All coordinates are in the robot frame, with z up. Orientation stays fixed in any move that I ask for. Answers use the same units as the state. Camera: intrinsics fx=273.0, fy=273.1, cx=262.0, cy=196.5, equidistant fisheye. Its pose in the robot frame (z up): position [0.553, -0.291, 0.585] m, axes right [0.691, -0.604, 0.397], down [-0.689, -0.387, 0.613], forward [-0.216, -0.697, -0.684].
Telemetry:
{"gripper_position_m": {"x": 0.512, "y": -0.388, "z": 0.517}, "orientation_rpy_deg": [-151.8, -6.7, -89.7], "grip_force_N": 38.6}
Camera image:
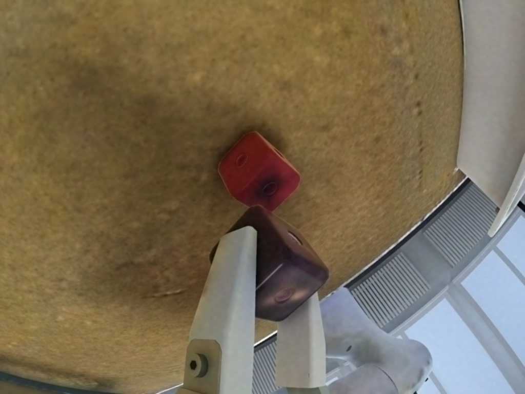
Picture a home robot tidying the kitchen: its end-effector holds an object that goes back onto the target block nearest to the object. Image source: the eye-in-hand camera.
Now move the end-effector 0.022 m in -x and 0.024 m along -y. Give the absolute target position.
{"x": 0.490, "y": -0.412, "z": 0.517}
